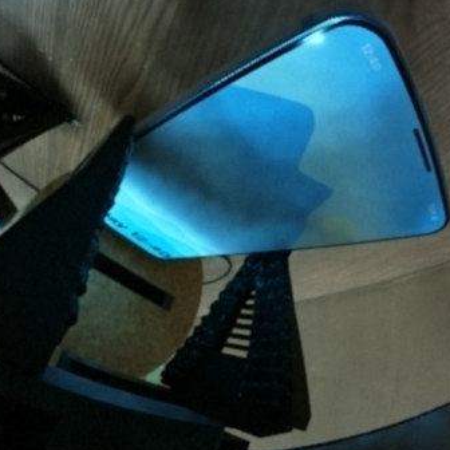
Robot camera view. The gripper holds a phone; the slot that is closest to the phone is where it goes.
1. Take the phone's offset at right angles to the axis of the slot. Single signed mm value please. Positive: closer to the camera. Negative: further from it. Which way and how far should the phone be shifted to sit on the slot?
-9.4
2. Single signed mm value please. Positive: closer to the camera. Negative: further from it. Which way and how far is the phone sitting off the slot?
9.4
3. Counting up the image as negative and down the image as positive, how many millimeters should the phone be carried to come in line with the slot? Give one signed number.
+32.3 mm
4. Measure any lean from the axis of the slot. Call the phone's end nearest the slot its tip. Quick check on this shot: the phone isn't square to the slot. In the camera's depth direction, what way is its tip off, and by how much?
Away from the camera, 2°
